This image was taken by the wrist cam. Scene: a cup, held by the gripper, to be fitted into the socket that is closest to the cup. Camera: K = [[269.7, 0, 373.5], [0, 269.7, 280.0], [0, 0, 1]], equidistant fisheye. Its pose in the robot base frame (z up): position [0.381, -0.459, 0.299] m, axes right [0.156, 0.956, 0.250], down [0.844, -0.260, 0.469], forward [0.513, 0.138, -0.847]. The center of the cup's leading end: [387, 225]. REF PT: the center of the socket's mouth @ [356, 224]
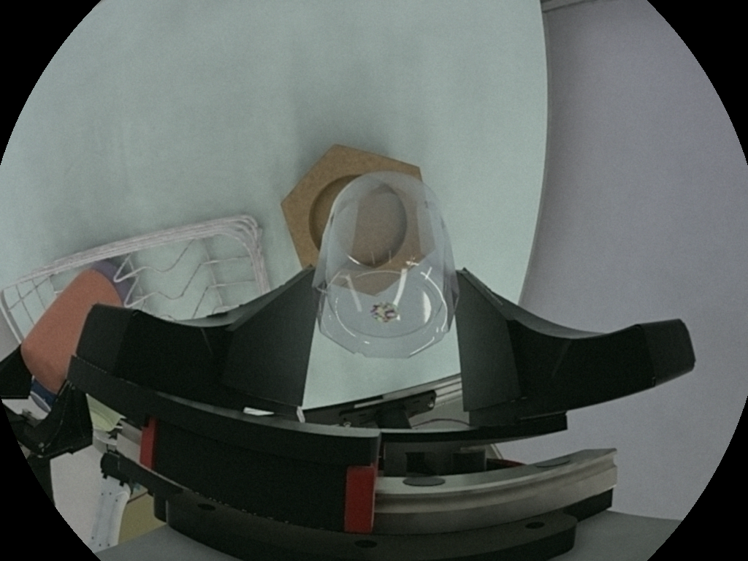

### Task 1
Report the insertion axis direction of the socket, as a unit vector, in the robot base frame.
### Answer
[0.12, 0.31, -0.94]

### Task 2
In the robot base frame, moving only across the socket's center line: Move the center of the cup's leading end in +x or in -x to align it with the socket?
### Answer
+x

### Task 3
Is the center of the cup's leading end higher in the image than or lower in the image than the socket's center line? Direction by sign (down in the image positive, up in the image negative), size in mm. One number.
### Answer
-7.9

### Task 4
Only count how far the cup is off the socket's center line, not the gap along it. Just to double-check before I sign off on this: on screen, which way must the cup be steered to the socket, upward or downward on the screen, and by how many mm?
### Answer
Downward, 7.9 mm

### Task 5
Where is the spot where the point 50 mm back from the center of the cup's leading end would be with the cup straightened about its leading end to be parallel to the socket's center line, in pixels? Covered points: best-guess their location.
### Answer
[383, 246]

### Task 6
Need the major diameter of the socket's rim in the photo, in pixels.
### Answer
99 px

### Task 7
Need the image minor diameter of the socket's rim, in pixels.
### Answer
95 px

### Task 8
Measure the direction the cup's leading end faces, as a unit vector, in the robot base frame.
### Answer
[-0.10, 0.32, -0.94]

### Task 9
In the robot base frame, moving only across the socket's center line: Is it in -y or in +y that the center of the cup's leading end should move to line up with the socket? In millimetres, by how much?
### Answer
-y, 26.6 mm

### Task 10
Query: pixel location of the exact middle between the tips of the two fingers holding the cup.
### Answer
[385, 261]

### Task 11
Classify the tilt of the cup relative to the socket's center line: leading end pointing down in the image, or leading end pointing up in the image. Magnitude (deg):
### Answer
up, 13°

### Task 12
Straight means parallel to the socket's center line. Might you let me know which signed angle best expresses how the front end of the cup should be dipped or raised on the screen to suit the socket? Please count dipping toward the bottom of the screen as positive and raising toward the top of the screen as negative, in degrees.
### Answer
+13°

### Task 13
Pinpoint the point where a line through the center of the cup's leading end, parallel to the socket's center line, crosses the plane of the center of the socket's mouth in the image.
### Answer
[388, 216]

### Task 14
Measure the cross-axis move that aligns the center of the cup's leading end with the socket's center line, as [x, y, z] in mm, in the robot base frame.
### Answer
[3.8, -26.6, -8.4]
